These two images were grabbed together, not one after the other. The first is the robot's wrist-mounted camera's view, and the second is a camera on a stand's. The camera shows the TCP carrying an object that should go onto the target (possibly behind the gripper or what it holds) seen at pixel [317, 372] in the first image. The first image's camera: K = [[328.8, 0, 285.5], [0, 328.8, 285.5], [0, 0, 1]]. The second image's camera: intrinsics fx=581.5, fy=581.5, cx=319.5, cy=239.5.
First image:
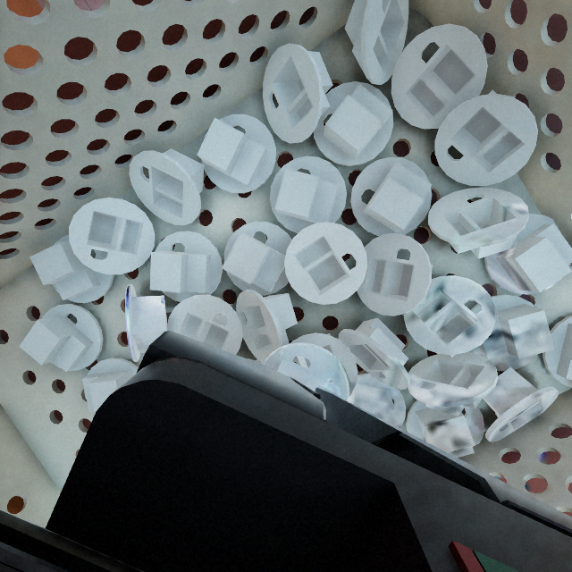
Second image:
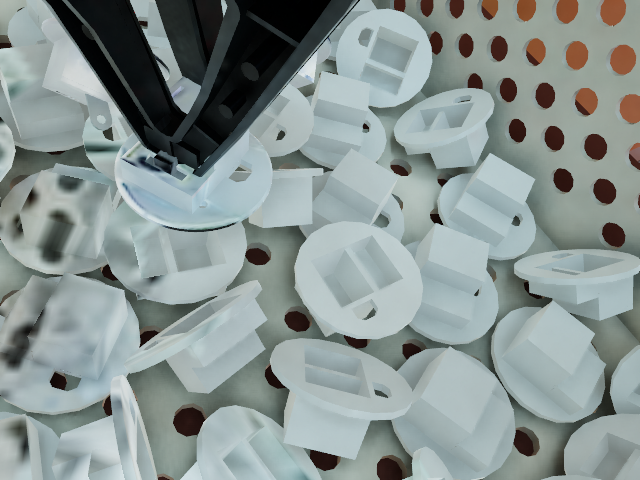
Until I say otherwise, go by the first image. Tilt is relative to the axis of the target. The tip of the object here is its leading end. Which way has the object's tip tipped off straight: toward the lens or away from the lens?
Toward the lens, by 4°.
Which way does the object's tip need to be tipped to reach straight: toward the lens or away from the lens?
Away from the lens, by 4°.
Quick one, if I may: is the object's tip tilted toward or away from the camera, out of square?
Toward
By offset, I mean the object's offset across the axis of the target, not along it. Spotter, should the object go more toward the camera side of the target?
No
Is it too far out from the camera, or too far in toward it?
Too far in toward the camera, 2 mm.
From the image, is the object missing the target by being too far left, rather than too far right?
Yes
